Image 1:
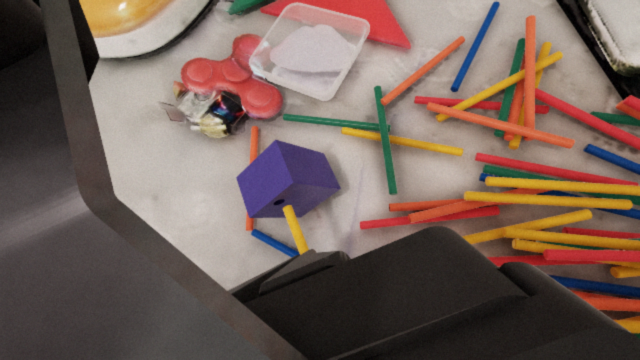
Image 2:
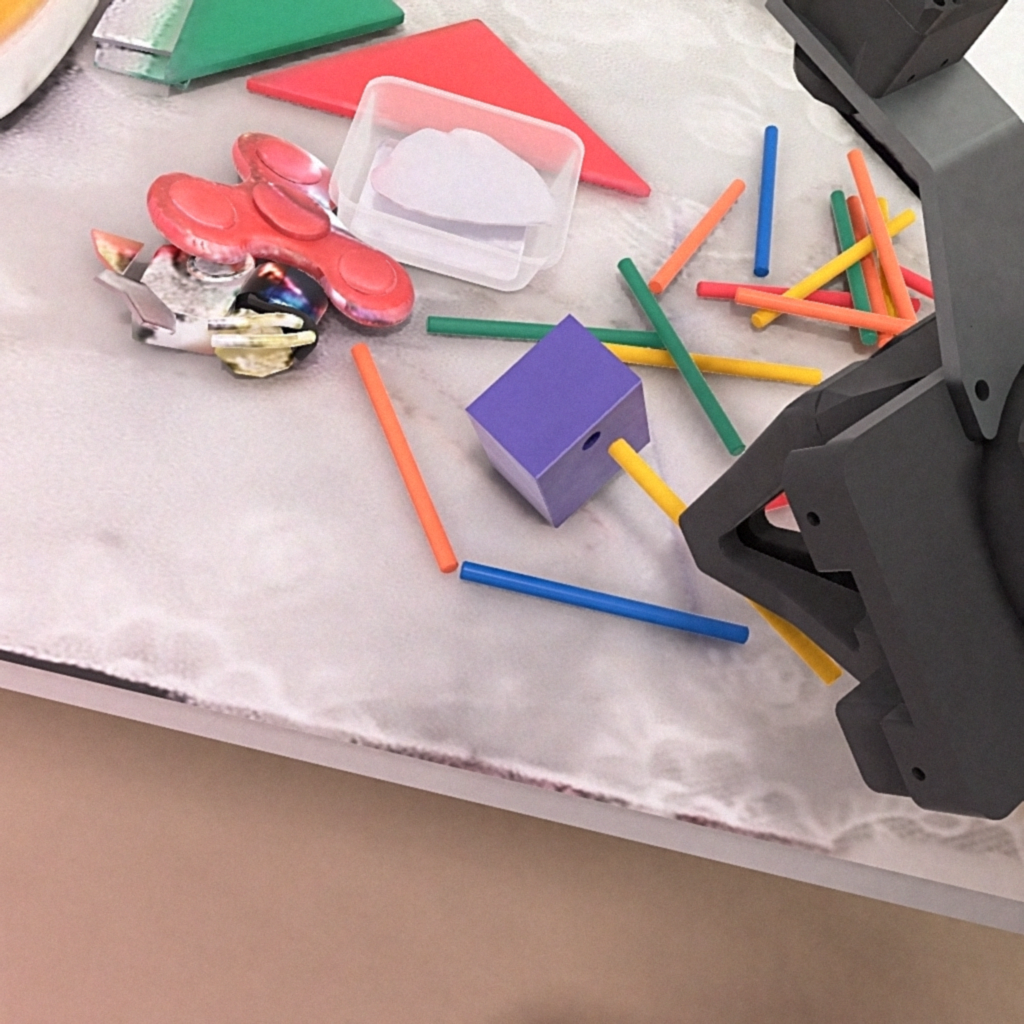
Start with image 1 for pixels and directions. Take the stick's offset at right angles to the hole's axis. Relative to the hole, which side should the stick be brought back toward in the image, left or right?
Left
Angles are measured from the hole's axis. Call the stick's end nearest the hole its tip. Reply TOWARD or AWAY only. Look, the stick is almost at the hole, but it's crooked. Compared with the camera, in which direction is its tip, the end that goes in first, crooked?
TOWARD
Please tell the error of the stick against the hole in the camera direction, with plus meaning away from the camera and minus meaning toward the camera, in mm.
-1.9 mm
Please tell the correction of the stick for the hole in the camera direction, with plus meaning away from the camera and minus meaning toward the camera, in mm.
+1.9 mm
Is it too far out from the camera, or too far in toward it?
Too far in toward the camera, 1.9 mm.
